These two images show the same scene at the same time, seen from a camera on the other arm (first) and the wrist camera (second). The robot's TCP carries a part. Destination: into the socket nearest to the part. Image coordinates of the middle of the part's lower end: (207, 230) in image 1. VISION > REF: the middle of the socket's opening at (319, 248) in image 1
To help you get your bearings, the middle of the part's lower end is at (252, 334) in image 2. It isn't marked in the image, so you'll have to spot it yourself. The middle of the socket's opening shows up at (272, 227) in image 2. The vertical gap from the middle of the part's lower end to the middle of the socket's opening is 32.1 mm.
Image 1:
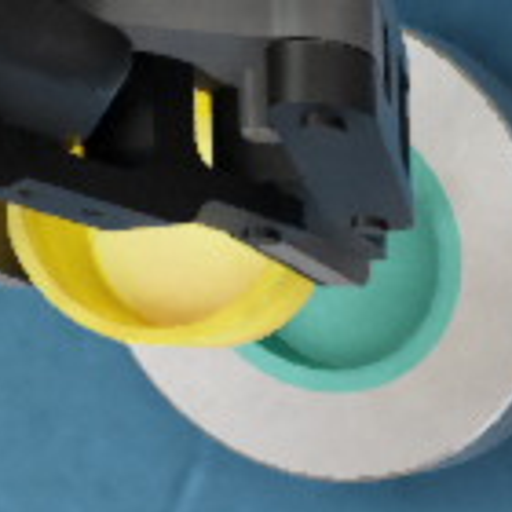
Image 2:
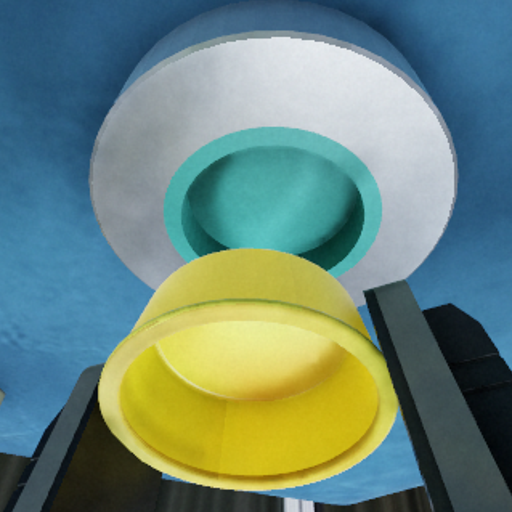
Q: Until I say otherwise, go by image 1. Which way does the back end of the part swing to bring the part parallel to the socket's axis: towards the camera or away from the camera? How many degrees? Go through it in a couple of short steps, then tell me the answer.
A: Leading end at (207, 230)
10 mm back along its center line: (178, 214)
If it were straight, that would be at (174, 227)
The difference has a component of 3.6 px towards the camera
At about 5.96 px/mm, that's 3.6 / 5.96 = 0.6 mm
Its back end leans asin(0.6 / 10) = 3° that way, so its leading end points away from the camera
=> away, 3 degrees
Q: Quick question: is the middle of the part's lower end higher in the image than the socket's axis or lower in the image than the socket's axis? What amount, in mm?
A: higher, 1.4 mm
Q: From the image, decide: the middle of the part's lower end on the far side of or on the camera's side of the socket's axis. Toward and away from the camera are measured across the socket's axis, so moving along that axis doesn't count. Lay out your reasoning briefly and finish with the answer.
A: Image 1: leading end at (207, 230), socket at (319, 248)
Image 2: leading end at (252, 334), socket at (272, 227)
Let g be the gap along the axis, d the offset away from image 1's camera, and s the offset downward in image 1
s ≈ -1.4 mm
In image 1 it looks 17.6 mm out along the axis: 0.44 g + 0.9 d = 17.6
In image 2 it looks 21.1 mm out along the axis: 0.67 g + 0.19 d + 0.72 s = 21.1
Solving: g = 31.9 mm, d = 4.0 mm
=> far side
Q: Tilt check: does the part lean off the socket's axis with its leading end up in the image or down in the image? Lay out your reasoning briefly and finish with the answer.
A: Leading end at (207, 230)
10 mm back along its center line: (178, 214)
If it were straight, that would be at (174, 227)
The difference has a component of 13.3 px up in the image
At about 6.2 px/mm, that's 13.3 / 6.2 = 2.1 mm
Its back end leans asin(2.1 / 10) = 12° that way, so its leading end points down in the image
=> down
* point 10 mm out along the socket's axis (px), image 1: (293, 245)
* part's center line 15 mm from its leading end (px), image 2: (250, 398)
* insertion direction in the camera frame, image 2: [0.01, -0.74, 0.67]
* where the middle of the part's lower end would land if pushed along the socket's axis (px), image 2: (256, 226)
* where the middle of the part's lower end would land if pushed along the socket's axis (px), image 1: (299, 238)
